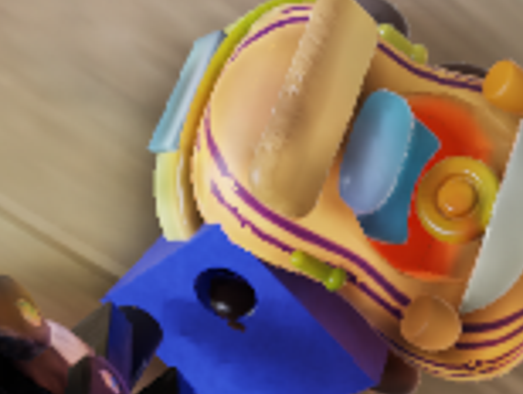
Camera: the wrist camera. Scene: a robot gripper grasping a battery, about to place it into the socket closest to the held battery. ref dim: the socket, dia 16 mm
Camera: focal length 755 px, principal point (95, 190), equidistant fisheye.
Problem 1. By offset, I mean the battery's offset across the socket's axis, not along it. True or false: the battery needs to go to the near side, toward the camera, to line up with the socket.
True
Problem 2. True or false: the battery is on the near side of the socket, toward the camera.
False
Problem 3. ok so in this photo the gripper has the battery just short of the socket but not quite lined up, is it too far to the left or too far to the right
too far to the left
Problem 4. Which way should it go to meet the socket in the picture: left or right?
Right
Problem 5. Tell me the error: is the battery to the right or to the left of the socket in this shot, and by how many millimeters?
To the left, 14.1 millimeters
